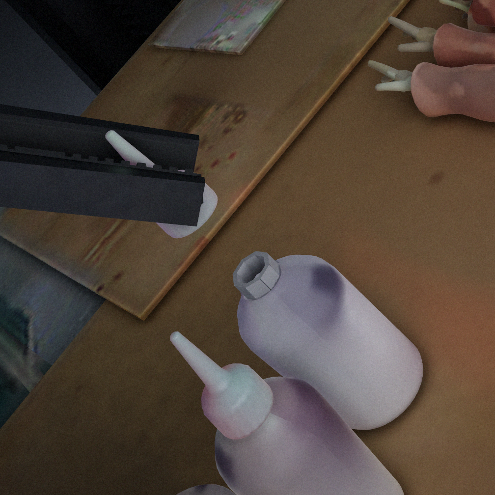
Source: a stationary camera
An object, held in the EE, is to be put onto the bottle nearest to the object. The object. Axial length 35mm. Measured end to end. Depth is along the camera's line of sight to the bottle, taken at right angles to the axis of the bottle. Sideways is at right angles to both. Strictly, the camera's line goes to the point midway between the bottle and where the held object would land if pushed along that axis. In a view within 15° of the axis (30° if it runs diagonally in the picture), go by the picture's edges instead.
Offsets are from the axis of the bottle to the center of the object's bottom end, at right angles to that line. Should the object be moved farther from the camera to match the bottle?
No
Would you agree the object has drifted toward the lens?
No
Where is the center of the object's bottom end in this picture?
x=194, y=215
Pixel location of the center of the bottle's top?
x=250, y=268
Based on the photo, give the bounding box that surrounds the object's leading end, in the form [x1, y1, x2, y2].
[170, 191, 219, 241]
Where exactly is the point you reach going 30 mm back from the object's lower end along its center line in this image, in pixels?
x=121, y=144
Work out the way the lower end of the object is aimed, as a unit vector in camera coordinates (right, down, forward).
[0.56, 0.61, 0.57]
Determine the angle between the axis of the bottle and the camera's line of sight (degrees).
56°
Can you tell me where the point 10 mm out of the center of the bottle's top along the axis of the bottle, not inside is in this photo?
x=229, y=247
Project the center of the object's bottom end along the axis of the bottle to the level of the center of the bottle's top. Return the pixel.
x=244, y=266
